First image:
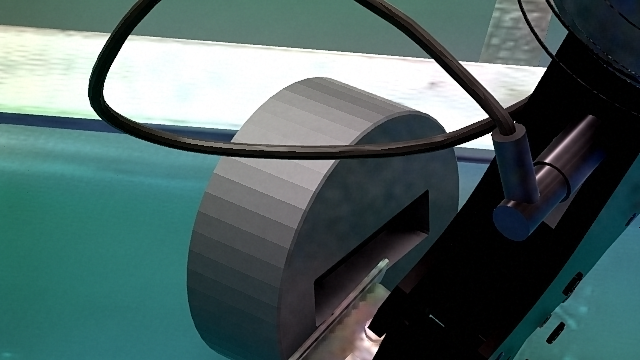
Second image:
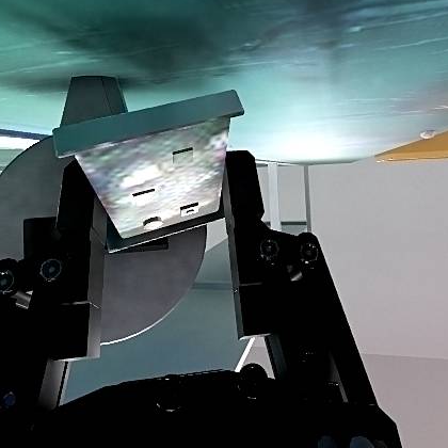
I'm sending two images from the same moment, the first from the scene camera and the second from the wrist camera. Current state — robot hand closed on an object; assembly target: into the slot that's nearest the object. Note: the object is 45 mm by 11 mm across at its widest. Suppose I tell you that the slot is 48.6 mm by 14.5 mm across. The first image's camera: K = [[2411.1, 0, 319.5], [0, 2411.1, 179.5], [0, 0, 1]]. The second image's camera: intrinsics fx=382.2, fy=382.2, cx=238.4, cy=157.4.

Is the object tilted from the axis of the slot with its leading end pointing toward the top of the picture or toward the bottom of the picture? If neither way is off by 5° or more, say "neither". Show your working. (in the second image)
Leading end at [170, 219]
50 mm back along its center line: [157, 150]
If it were straight, that would be at [176, 244]
The difference has a component of 93.0 px toward the top of the picture
At about 4.23 px/mm, that's 93.0 / 4.23 = 22.0 mm
Its back end leans asin(22.0 / 50) = 26° that way, so its leading end points toward the bottom of the picture
Final answer: Down
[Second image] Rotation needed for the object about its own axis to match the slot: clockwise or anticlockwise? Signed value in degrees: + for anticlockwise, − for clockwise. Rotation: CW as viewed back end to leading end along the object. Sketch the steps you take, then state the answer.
Across its leading end, its midline runs from [106, 238] to [229, 202]
Matched to the slot, that would run from [105, 224] to [232, 215]
So it's rolled about 13° anticlockwise
Final answer: -13
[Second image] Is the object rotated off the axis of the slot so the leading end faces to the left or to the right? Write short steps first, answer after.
Leading end at [170, 219]
50 mm back along its center line: [157, 150]
If it were straight, that would be at [176, 244]
The difference has a component of 18.8 px to the left
At about 4.28 px/mm, that's 18.8 / 4.28 = 4.4 mm
Its back end leans asin(4.4 / 50) = 5° that way, so its leading end points to the right
Final answer: Right
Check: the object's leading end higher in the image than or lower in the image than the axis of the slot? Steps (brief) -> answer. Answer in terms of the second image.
Leading end at [170, 219], slot at [98, 234]
Gap along the axis ≈ 4.0 mm
Pushed straight in, it lands at [170, 218]
Its miss has a component of 13.9 px toward the top of the picture
Scale that way ≈ 2.79 px/mm
Offset = 13.9 / 2.79 = 5.0 mm
Final answer: Higher
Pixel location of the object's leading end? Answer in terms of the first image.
[325, 324]
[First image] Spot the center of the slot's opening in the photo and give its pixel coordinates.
[373, 256]
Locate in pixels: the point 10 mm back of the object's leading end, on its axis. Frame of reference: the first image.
[357, 349]
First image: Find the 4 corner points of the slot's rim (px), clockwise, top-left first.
[313, 280], [428, 188], [429, 234], [316, 327]
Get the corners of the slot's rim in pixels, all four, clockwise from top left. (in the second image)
[23, 218], [167, 209], [168, 249], [24, 261]
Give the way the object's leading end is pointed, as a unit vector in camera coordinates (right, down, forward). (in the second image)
[-0.09, 0.48, 0.87]
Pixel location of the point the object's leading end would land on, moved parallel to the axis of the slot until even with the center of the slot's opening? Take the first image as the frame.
[313, 318]
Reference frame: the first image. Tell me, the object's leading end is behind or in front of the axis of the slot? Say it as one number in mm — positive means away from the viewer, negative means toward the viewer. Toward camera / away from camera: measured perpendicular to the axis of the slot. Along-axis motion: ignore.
-15.6
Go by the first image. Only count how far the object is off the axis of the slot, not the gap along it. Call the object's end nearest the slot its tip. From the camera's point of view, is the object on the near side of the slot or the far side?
The near side.
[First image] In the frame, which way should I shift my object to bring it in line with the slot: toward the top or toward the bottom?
top
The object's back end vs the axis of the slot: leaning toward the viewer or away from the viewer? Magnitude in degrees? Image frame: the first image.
22° away
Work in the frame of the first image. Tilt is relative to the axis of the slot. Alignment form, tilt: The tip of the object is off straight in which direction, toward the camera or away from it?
The tip is off straight by 22° toward the camera.
